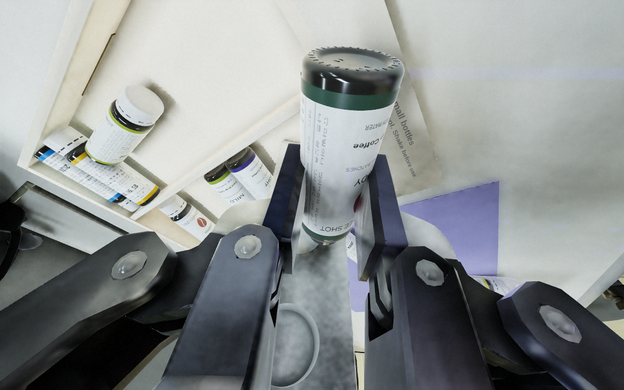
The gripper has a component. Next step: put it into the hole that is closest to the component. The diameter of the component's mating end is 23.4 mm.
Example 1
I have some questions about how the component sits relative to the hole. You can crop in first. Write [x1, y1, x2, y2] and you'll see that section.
[130, 20, 450, 340]
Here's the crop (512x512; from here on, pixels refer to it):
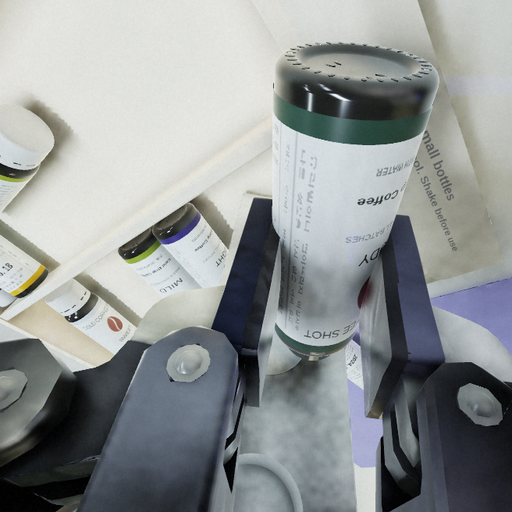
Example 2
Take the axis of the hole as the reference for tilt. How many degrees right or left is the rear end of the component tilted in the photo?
7° left.
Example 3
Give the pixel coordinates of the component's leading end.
[311, 336]
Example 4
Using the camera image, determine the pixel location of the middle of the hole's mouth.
[268, 338]
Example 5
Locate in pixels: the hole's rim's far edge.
[278, 309]
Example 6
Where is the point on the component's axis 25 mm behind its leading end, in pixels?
[321, 278]
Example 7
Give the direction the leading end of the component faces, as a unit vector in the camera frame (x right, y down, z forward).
[-0.05, 0.68, 0.73]
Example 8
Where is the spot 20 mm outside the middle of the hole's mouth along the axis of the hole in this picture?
[277, 298]
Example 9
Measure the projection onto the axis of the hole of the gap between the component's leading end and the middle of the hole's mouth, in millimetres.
7.1 mm
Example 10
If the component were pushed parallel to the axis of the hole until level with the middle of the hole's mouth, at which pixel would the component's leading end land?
[306, 348]
